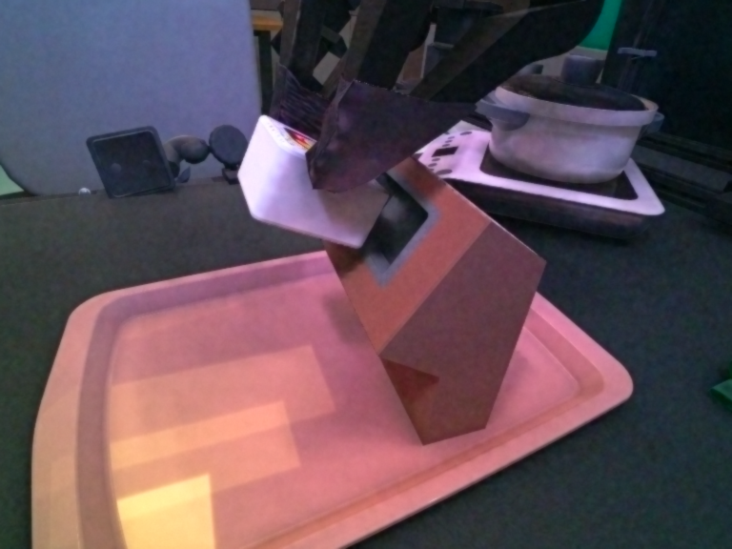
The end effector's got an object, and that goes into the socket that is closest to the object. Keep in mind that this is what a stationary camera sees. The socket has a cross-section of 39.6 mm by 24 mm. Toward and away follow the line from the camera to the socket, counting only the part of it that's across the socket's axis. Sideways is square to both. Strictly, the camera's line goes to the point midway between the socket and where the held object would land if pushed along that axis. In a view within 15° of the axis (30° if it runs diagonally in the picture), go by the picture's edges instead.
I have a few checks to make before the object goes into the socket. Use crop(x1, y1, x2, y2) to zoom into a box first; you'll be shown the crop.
crop(210, 70, 470, 330)
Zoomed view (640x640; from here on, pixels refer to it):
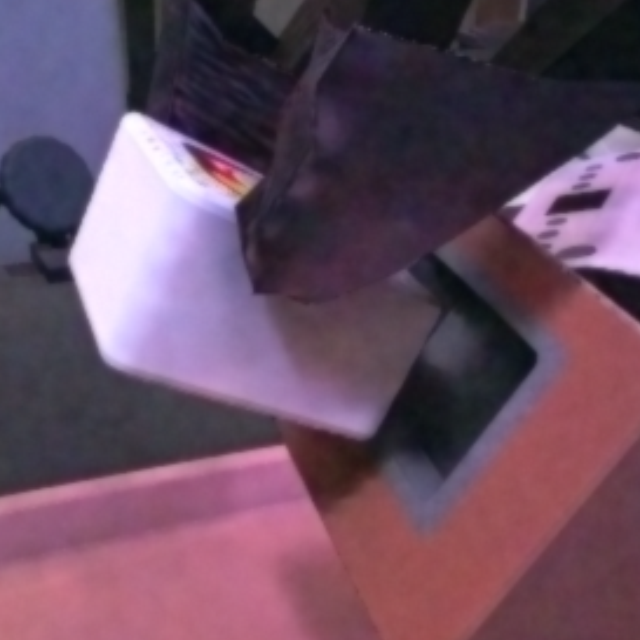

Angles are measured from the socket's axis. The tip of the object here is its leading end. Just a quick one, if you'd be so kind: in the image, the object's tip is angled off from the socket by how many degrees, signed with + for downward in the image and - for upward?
-8°

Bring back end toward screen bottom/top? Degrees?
Toward screen top, 8°

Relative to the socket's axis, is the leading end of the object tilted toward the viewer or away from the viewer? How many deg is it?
Toward, 1 degree

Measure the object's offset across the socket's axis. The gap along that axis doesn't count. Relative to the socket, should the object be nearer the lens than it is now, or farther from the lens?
Nearer

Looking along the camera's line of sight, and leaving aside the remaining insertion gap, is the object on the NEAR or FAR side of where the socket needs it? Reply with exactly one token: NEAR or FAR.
FAR

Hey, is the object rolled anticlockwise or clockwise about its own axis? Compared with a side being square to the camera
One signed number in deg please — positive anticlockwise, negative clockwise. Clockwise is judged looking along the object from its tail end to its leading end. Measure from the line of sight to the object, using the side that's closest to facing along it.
-13

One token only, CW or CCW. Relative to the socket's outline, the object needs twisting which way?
CW

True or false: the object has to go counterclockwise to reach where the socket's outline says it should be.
False.

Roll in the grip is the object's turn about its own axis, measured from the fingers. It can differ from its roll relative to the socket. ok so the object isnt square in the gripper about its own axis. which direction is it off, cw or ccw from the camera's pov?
cw

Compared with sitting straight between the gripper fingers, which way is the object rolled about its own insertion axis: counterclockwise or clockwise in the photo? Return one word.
clockwise

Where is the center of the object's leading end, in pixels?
[366, 325]

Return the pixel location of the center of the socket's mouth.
[425, 364]

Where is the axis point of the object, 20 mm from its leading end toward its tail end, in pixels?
[242, 276]

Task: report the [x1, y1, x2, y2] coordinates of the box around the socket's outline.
[336, 243, 542, 507]

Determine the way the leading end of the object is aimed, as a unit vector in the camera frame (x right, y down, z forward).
[0.82, 0.24, 0.53]

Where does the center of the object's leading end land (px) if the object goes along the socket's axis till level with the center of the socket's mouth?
[396, 344]

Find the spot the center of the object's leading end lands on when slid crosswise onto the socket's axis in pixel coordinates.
[393, 345]
